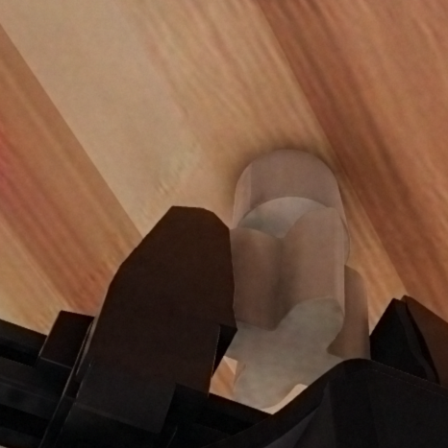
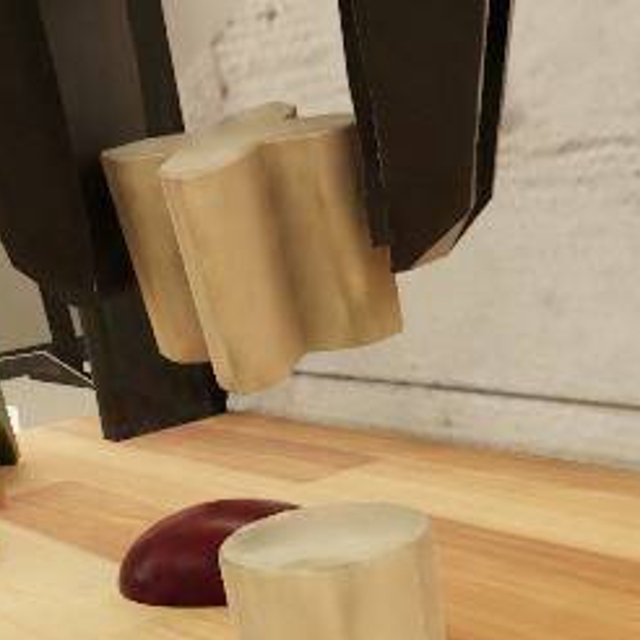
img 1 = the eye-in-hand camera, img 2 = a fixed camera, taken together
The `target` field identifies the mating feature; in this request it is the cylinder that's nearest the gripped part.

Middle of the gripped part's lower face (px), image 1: (293, 263)
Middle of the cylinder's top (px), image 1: (291, 249)
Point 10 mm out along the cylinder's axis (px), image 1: (292, 271)
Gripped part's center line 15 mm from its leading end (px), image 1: (289, 318)
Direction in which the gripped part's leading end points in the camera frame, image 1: [0.06, -0.53, 0.84]
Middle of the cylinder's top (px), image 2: (324, 532)
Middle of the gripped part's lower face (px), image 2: (280, 342)
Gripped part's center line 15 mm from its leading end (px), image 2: (251, 221)
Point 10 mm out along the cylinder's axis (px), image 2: (312, 457)
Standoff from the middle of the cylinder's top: 23.1 mm
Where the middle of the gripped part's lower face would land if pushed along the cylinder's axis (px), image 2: (309, 513)
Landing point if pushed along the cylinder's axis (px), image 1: (289, 212)
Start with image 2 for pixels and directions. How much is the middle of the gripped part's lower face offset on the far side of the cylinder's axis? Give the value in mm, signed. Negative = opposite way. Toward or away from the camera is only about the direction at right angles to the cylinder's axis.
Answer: +9.8
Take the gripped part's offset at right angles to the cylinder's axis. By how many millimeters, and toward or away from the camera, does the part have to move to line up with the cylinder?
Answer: 9.8 mm toward the camera.
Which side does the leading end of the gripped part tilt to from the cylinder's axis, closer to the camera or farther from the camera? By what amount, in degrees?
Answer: 11 deg farther
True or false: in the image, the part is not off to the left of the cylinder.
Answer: False
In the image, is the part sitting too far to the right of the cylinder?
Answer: No
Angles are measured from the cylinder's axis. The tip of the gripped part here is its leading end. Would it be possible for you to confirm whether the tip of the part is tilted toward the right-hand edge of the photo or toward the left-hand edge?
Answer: It is tilted toward the right-hand edge.
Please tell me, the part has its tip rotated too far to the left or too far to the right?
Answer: Too far to the right.
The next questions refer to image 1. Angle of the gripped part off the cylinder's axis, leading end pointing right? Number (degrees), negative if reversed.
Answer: +6
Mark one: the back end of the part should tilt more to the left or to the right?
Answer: right
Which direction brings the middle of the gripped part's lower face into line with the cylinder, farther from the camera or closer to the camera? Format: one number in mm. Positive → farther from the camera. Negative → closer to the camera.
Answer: +9.9
